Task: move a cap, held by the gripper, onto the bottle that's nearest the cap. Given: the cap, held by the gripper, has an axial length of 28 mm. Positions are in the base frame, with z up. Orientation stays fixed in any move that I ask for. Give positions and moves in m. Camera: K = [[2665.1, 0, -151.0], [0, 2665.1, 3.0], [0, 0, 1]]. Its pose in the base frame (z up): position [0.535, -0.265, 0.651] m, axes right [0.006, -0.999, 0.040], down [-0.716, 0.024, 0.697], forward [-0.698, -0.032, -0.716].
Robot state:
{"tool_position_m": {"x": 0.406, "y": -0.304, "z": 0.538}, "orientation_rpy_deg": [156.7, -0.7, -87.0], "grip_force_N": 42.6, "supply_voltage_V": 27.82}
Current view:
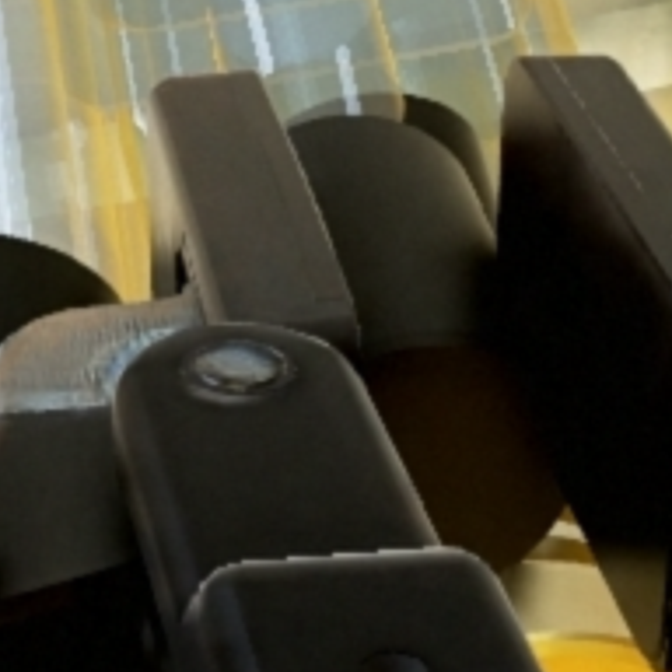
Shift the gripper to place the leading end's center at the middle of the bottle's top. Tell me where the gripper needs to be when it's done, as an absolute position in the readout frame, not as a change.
{"x": 0.408, "y": -0.304, "z": 0.529}

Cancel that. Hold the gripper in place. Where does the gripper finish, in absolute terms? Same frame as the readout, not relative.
{"x": 0.406, "y": -0.304, "z": 0.538}
